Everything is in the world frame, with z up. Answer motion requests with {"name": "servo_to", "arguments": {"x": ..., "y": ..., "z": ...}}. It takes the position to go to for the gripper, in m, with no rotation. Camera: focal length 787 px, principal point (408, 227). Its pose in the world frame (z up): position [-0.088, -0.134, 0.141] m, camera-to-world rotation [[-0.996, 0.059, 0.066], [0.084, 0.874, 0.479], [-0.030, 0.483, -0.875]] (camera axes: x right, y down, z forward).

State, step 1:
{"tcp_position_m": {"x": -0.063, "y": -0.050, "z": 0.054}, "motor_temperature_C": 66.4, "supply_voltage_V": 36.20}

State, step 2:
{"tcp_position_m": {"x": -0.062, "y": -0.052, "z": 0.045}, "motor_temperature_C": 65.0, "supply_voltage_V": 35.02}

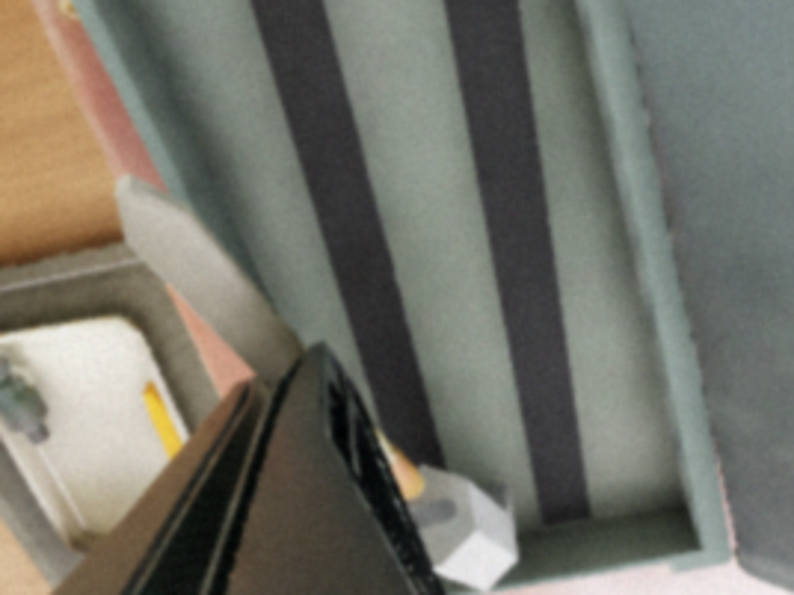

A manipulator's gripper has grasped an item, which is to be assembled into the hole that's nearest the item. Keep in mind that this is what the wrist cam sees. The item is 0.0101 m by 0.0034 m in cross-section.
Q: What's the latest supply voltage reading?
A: 35.02 V
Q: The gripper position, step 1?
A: {"x": -0.063, "y": -0.050, "z": 0.054}
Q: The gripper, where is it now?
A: {"x": -0.062, "y": -0.052, "z": 0.045}
